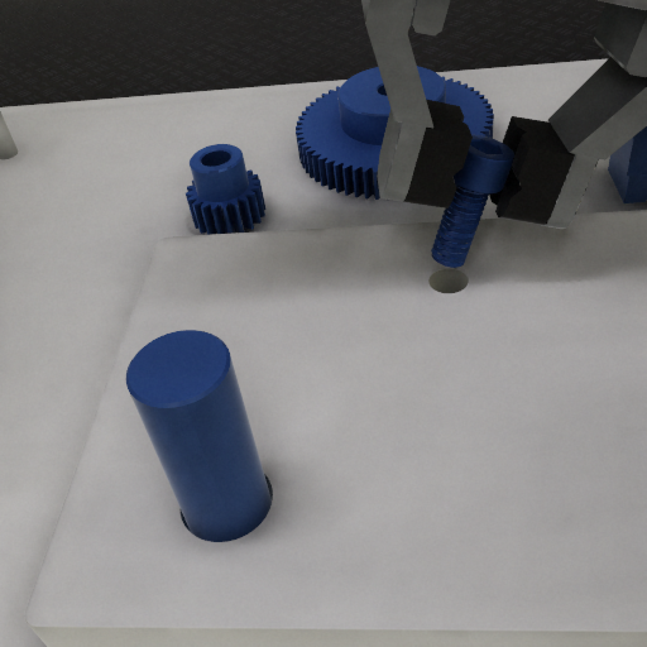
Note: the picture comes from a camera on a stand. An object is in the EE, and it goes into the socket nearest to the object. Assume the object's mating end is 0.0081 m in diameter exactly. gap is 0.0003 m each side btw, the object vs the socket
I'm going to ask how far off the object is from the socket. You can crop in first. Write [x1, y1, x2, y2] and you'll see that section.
[320, 110, 540, 330]
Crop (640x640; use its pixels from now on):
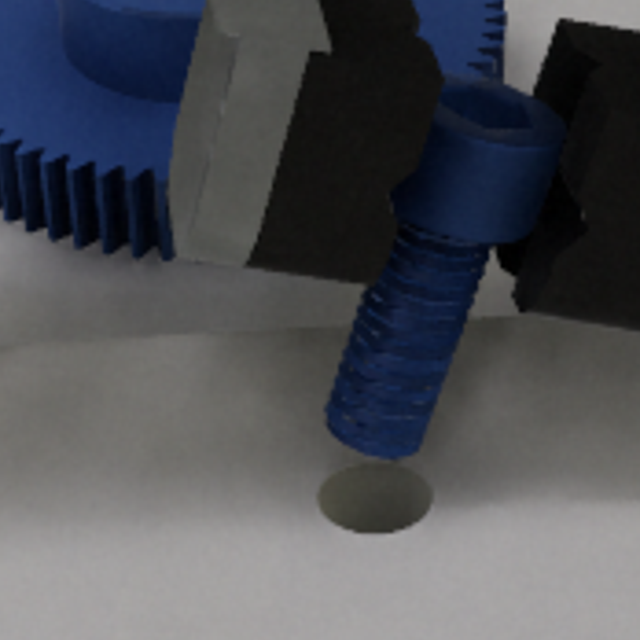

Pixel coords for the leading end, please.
[372, 430]

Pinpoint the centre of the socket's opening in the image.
[375, 495]

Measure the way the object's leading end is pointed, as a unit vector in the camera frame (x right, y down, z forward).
[-0.19, 0.79, 0.58]

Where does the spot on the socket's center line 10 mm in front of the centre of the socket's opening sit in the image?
[375, 396]

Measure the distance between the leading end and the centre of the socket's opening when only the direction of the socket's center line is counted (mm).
4.6

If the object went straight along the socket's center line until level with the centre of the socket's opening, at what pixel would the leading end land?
[372, 474]

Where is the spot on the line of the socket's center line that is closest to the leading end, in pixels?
[375, 451]

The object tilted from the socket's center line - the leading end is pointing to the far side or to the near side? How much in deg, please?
9° to the near side

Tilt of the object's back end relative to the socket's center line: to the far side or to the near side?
far side

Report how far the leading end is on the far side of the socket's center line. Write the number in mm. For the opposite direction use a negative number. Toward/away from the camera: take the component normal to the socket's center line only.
+2.6

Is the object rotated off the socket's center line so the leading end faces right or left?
left
